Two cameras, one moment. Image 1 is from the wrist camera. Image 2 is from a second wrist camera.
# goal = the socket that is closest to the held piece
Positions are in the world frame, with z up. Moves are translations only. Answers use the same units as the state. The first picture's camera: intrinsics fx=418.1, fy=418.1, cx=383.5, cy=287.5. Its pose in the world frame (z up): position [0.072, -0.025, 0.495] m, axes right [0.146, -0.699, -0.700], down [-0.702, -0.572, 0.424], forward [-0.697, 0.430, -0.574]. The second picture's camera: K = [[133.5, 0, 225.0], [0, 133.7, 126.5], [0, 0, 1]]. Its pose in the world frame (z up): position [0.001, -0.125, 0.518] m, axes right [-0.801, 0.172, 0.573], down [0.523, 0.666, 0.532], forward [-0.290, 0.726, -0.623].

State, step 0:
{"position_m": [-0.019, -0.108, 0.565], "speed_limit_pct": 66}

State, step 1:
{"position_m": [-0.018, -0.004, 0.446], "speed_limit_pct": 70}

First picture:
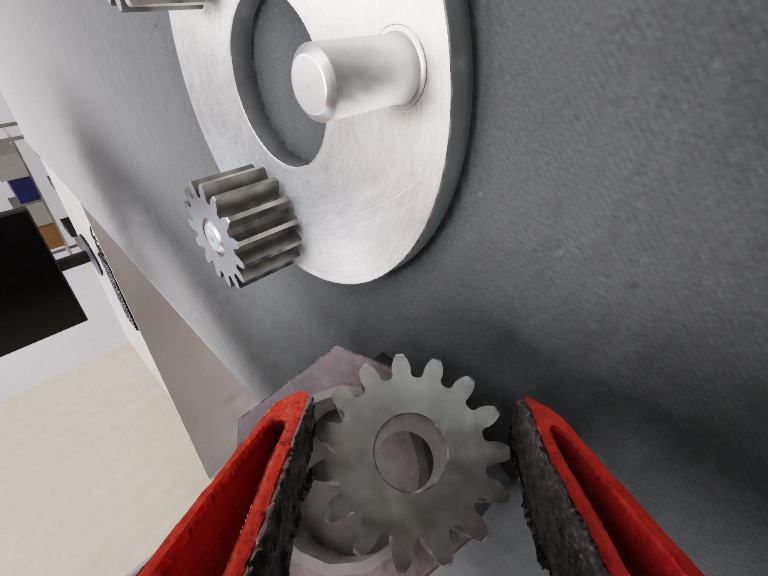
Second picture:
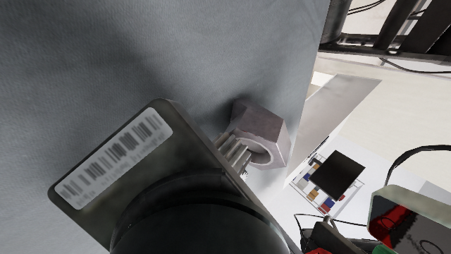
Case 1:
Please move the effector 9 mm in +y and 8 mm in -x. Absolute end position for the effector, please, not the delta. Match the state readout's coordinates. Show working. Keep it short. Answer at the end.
Now at [-0.018, -0.004, 0.446]
Move by [-0.008, 0.009, 0.000]
x: -0.018 - 0.008 = -0.026
y: -0.004 + 0.009 = 0.005
z: 0.446 + 0.000 = 0.446
Answer: [-0.026, 0.005, 0.446]
